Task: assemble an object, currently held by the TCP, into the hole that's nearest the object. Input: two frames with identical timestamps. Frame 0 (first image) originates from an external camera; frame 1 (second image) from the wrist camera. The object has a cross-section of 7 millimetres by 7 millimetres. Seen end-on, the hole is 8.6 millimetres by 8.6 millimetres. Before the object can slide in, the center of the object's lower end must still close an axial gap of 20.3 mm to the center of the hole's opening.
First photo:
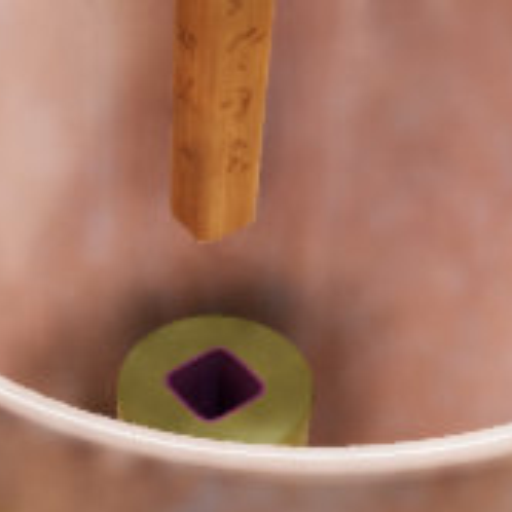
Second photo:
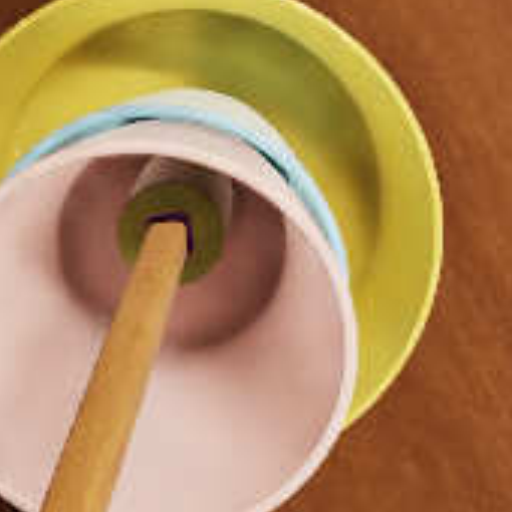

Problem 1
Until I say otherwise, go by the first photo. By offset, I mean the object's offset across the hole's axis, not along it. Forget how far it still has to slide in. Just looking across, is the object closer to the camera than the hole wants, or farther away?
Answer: farther away
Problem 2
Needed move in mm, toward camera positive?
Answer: 4.6 mm
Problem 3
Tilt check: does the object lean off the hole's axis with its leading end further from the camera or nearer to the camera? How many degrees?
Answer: 0 degrees
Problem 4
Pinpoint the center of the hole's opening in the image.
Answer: (214, 383)
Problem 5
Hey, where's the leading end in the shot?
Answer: (211, 218)
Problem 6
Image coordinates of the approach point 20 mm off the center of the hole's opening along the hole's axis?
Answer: (222, 251)
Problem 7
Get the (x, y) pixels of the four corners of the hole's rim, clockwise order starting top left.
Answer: (161, 378), (221, 345), (268, 389), (207, 424)
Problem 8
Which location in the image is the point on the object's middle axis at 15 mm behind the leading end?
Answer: (218, 92)
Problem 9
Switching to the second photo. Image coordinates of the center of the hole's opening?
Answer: (170, 235)
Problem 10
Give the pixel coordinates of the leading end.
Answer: (168, 239)
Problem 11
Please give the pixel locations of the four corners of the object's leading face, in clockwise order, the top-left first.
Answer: (148, 222), (185, 220), (187, 256), (150, 257)
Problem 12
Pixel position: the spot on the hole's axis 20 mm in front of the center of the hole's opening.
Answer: (161, 262)
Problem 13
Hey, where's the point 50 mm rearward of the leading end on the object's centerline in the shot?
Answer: (140, 320)
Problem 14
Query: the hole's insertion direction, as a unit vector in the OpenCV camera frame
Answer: [0.12, -0.11, 0.99]
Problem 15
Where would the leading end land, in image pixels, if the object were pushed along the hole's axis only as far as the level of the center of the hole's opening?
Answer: (177, 213)
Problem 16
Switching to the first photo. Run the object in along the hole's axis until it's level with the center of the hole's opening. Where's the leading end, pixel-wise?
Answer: (204, 353)
